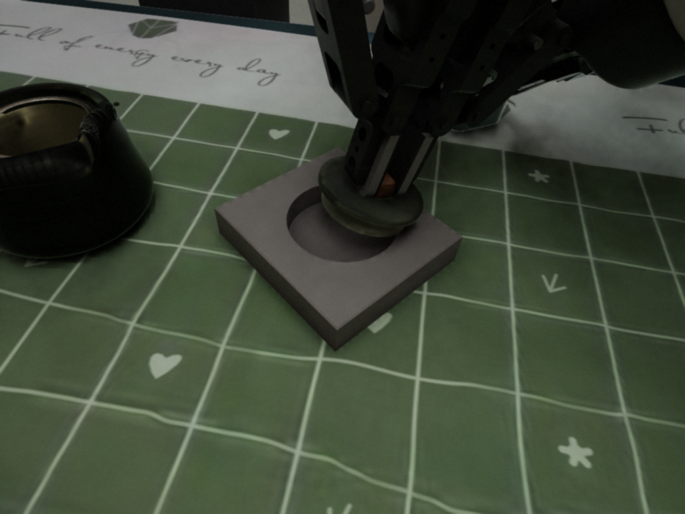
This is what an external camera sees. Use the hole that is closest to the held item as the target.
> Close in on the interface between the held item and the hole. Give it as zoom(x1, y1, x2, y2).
zoom(230, 70, 520, 360)
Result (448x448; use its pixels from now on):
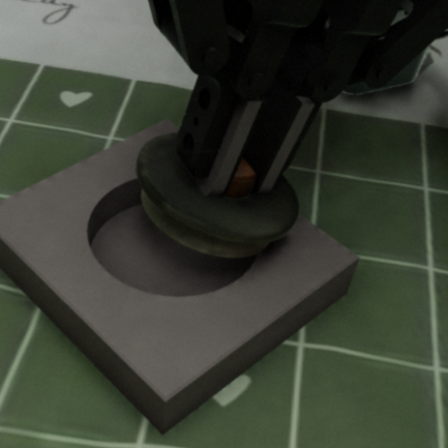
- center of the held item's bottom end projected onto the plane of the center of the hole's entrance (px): (205, 227)
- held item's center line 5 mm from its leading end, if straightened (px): (208, 201)
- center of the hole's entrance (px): (174, 230)
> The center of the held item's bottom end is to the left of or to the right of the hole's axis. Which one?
right
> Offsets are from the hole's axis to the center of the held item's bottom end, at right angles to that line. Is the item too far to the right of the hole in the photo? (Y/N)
Y
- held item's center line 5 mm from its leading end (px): (211, 201)
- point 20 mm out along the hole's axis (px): (177, 188)
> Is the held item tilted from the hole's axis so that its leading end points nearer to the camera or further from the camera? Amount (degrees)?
nearer, 8°
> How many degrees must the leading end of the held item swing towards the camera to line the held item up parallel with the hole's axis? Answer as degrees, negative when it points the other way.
-8
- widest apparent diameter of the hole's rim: 173 px
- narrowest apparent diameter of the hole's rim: 122 px
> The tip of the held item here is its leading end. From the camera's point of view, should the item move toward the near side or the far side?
Toward the near side.
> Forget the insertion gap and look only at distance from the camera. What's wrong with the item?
Too far from the camera.
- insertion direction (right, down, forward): [-0.05, 0.65, 0.76]
